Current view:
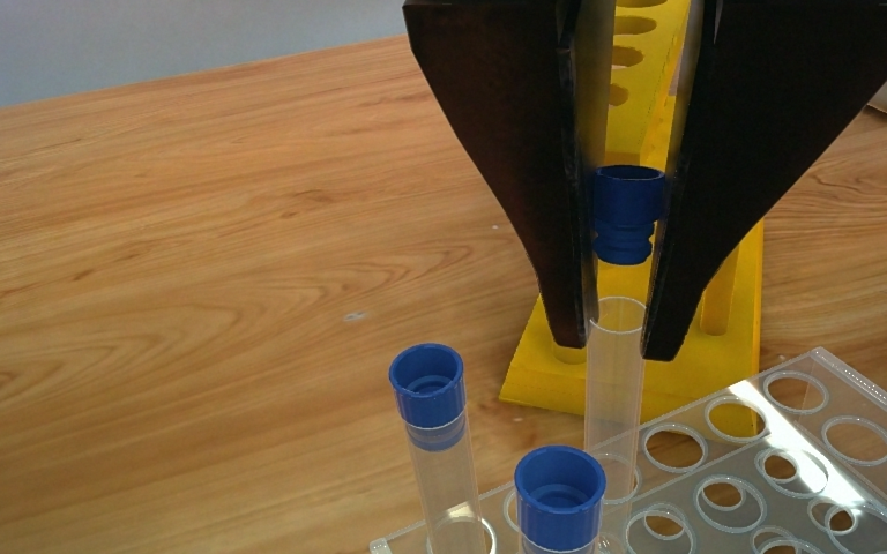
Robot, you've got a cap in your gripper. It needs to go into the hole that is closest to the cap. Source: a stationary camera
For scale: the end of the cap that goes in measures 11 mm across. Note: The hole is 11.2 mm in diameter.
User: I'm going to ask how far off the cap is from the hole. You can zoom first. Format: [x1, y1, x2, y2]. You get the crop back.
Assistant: [480, 130, 760, 410]
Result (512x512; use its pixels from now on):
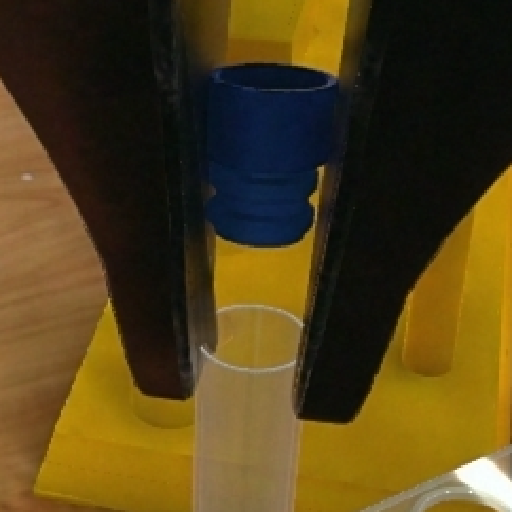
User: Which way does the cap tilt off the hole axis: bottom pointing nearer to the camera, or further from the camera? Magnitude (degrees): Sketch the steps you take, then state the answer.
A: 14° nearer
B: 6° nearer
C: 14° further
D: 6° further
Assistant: Bottom at (258, 232)
10 mm back along its center line: (267, 141)
If it were straight, that would be at (263, 150)
The difference has a component of 12.2 px further from the camera
At about 4.94 px/mm, that's 12.2 / 4.94 = 2.5 mm
Its back end leans asin(2.5 / 10) = 14° that way, so its bottom points nearer to the camera
So: A
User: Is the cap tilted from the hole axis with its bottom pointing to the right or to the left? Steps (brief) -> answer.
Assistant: Bottom at (258, 232)
10 mm back along its center line: (267, 141)
If it were straight, that would be at (263, 150)
The difference has a component of 3.6 px to the right
At about 10.11 px/mm, that's 3.6 / 10.11 = 0.4 mm
Its back end leans asin(0.4 / 10) = 2° that way, so its bottom points to the left
So: left
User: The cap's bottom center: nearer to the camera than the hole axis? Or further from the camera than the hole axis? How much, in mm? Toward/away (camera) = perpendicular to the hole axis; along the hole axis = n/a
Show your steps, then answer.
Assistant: Bottom at (258, 232), hole at (252, 337)
Gap along the axis ≈ 11.6 mm
Pushed straight in, it lands at (254, 320)
Its miss has a component of 17.2 px further from the camera
Scale that way ≈ 5.58 px/mm
Offset = 17.2 / 5.58 = 3.1 mm
So: 3.1 mm further
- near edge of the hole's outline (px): (251, 371)
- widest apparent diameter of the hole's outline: 108 px
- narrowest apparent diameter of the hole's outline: 64 px
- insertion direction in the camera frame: [0.09, 0.82, 0.57]
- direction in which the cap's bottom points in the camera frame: [0.00, 0.93, 0.36]
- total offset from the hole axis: 3.1 mm
